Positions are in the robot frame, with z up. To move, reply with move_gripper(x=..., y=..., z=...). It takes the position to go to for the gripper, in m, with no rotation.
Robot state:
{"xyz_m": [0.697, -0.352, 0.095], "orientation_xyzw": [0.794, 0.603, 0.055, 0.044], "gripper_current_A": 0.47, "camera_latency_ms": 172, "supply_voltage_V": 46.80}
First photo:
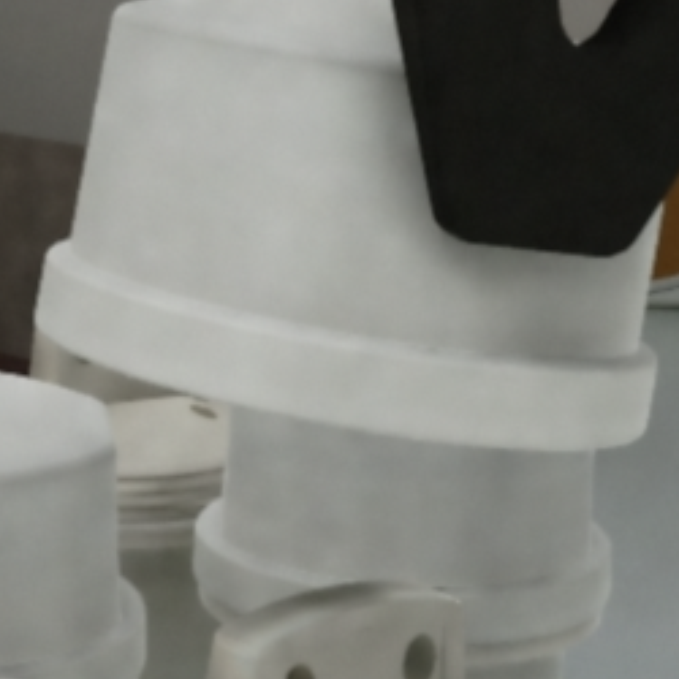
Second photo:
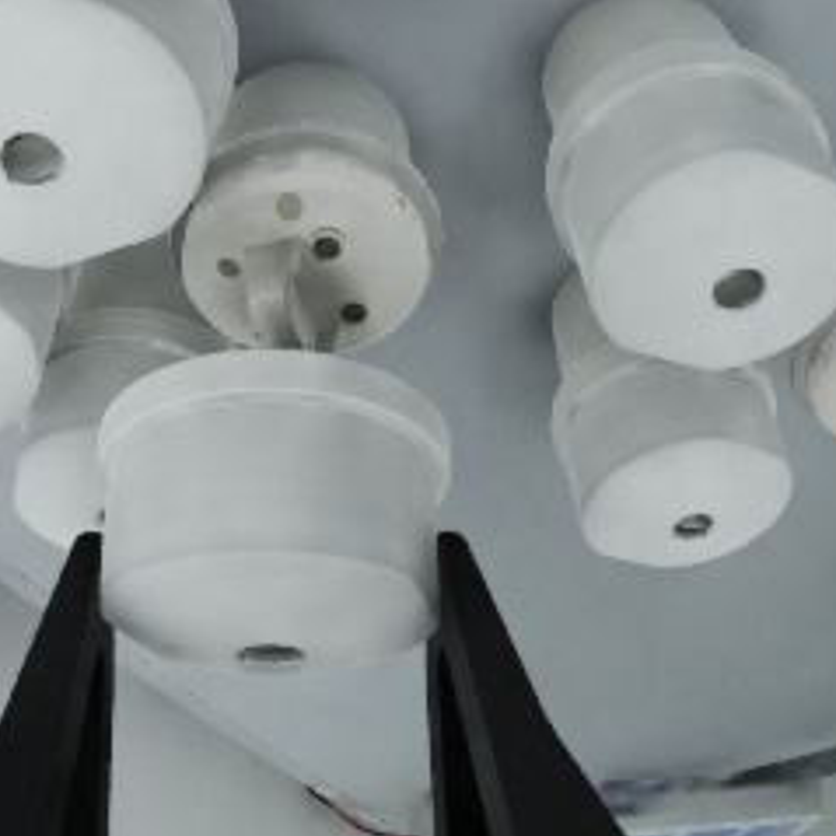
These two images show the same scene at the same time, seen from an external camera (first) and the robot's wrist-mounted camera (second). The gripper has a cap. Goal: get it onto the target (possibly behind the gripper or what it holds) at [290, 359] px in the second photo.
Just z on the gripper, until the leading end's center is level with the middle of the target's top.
move_gripper(x=0.697, y=-0.352, z=0.075)
